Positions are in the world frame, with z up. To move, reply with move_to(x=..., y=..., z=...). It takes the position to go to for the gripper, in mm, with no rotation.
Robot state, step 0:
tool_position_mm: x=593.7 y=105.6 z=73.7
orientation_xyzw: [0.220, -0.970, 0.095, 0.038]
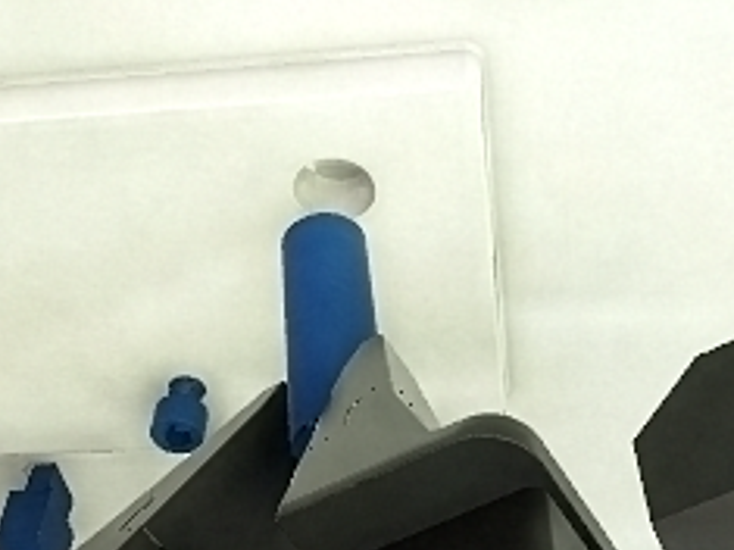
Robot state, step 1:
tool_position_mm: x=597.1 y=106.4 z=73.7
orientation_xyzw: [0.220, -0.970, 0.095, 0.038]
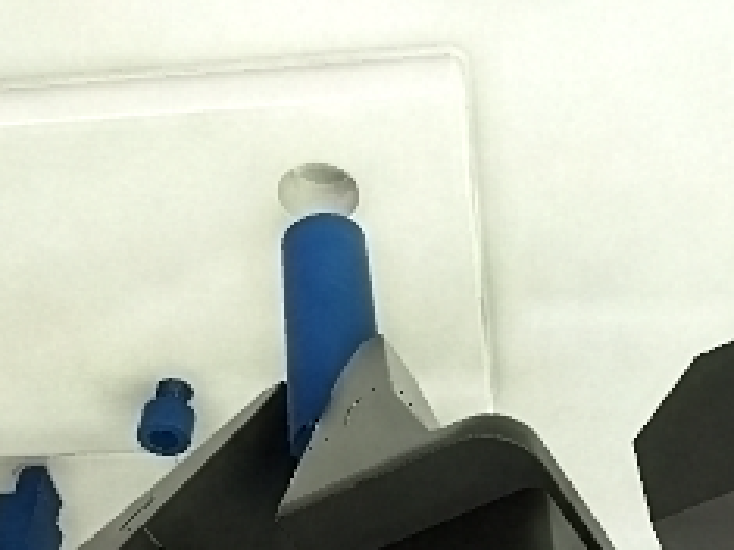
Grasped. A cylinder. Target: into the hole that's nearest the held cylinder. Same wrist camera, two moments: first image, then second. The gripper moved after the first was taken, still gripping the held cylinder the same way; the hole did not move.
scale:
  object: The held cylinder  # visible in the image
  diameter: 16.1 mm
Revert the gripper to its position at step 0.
move_to(x=593.7, y=105.6, z=73.7)
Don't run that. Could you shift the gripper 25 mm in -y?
move_to(x=597.1, y=81.4, z=73.7)
